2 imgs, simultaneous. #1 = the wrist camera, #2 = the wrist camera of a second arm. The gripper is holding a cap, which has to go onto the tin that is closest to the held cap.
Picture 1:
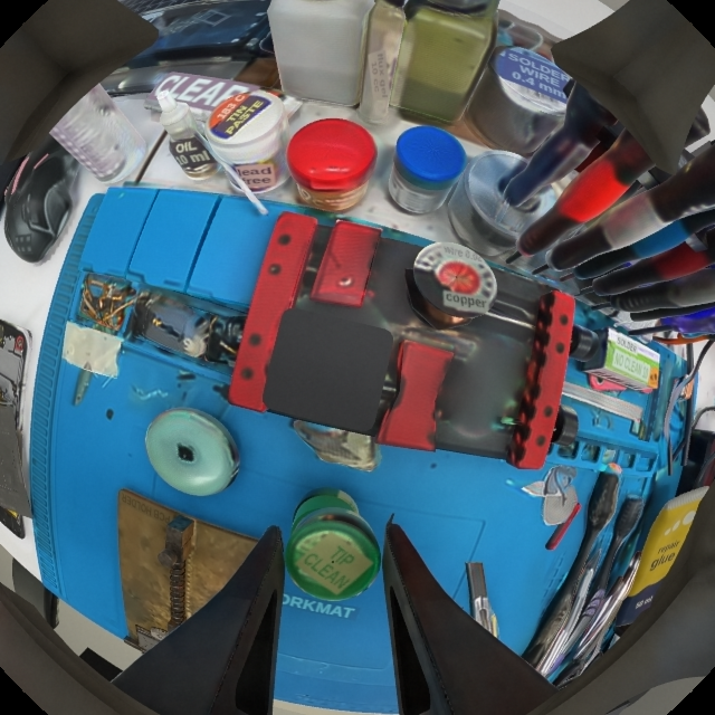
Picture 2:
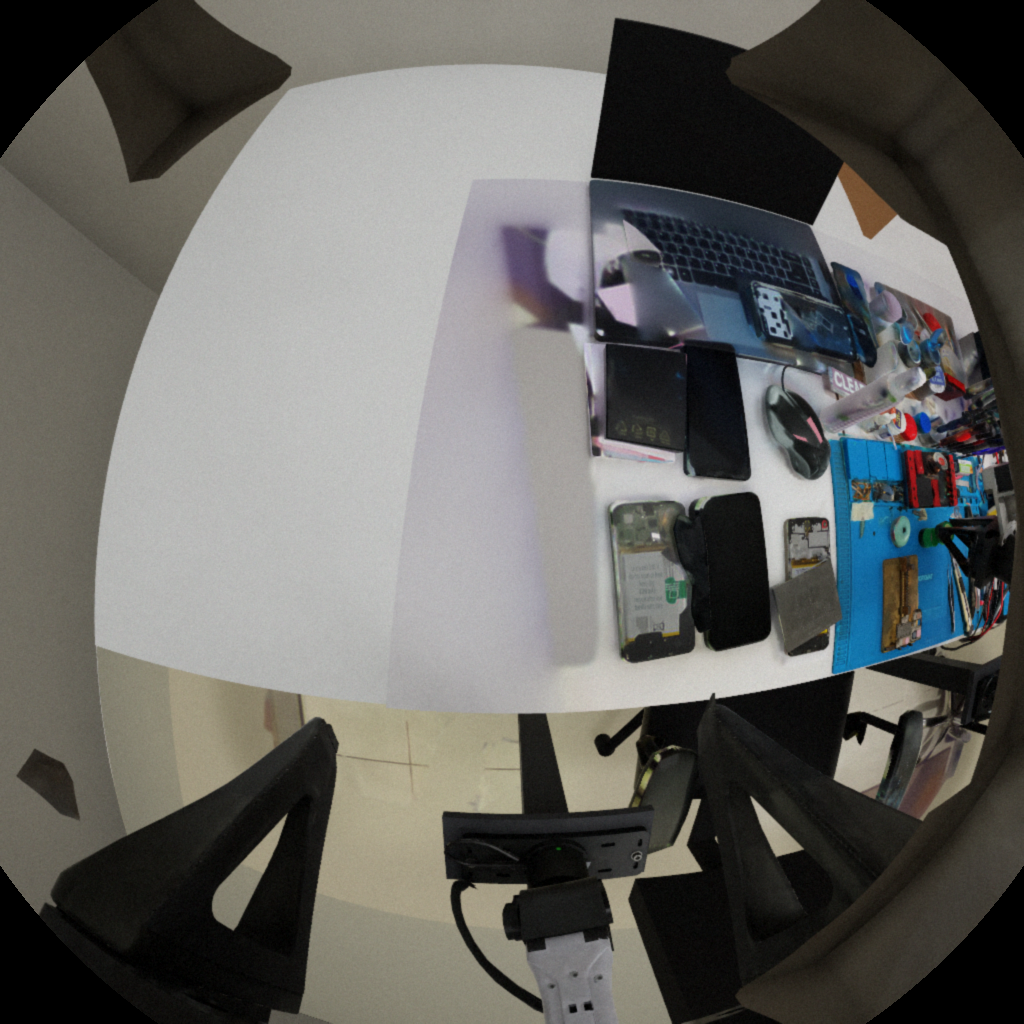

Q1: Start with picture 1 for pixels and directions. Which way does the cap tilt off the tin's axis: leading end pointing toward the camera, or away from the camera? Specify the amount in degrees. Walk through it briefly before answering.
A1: If it were straight, the cap would be seen about 30° from end-on
It's seen about 16° from end-on
Its rear end leans 30 - 16 = 14° toward the camera, so its leading end points away from the camera
So: away, 14°
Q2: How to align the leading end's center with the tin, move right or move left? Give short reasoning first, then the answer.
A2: Leading end at [333, 547], tin at [324, 538]
Gap along the axis ≈ 10.1 mm
Pushed straight on, it lands at [334, 534]
Its miss has a component of 9.4 px right
Scale that way ≈ 2.64 px/mm
Offset = 9.4 / 2.64 = 3.6 mm
So: left
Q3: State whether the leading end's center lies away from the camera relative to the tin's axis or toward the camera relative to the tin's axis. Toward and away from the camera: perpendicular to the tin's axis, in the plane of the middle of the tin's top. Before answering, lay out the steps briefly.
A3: Picture 1: leading end at [333, 547], tin at [324, 538]
Picture 2: leading end at [940, 534], tin at [934, 537]
Let g be the gap along the axis, d the offset away from picture 1's camera, and s the offset to the right in picture 1
s ≈ 3.5 mm
In picture 1 it looks 2.8 mm out along the axis: 0.48 g + 0.88 d - 0.02 s = 2.8
In picture 2 it looks 10.1 mm out along the axis: 0.83 g + 0.09 d + 0.55 s = 10.1
Solving: g = 10.1 mm, d = -2.2 mm
So: toward
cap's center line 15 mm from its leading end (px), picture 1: [332, 559]
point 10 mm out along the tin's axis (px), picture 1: [323, 551]
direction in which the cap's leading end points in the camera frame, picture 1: [-0.05, 0.30, 0.95]
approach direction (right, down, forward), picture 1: [-0.04, 0.06, 1.00]
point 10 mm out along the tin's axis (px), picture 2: [939, 536]
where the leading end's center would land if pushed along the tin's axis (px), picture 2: [935, 535]
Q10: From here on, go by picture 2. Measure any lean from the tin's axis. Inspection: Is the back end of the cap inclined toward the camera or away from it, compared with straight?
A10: The back end is inclined 3° toward the camera.
